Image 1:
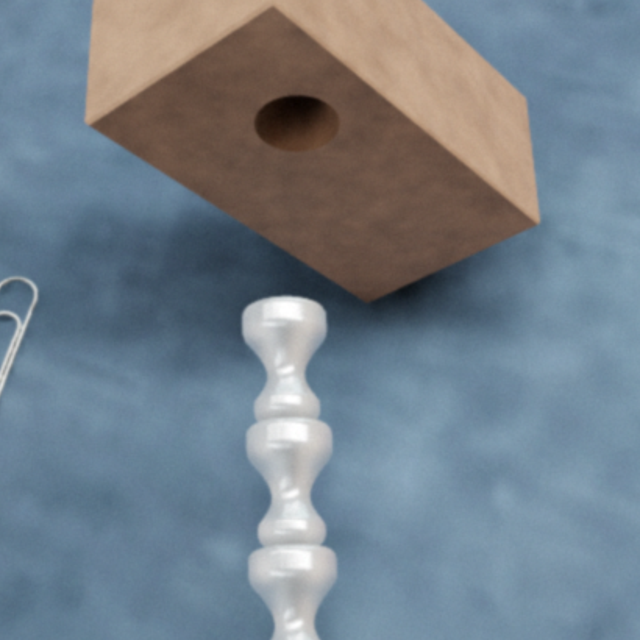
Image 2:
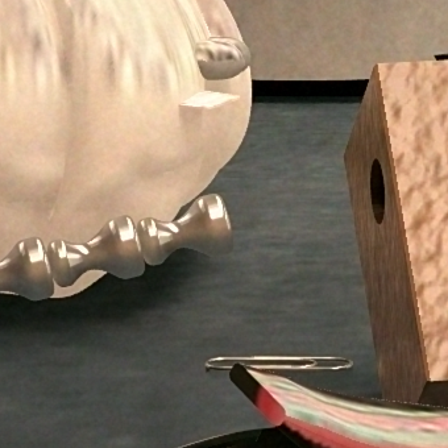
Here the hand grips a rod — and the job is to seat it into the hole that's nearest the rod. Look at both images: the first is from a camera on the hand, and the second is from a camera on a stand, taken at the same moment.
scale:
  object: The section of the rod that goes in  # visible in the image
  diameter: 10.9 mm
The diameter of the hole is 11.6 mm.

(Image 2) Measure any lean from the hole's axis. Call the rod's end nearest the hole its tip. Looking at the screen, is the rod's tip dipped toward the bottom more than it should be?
No

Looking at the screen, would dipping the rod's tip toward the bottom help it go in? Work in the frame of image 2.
Yes
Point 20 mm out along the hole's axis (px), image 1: (299, 246)
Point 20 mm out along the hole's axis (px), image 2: (265, 197)
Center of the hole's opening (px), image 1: (297, 124)
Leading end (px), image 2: (226, 222)
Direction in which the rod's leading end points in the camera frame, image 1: [-0.04, -0.97, 0.25]

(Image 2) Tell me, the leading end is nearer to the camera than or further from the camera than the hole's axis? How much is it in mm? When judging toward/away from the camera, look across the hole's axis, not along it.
Further, 3.2 mm

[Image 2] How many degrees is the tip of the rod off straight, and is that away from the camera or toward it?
2°, toward the camera

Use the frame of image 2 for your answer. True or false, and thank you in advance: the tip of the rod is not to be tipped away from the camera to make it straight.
False
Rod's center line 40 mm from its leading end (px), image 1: (293, 614)
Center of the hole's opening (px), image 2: (377, 191)
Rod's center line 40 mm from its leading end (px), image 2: (3, 278)
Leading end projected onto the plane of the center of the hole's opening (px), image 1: (282, 145)
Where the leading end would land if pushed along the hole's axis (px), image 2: (374, 213)
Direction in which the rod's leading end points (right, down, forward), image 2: [0.95, -0.24, 0.18]
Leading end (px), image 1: (284, 309)

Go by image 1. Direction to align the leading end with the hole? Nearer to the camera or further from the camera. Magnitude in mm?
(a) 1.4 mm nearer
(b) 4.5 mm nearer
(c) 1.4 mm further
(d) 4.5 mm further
b

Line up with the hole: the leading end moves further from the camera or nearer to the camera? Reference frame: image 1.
Nearer
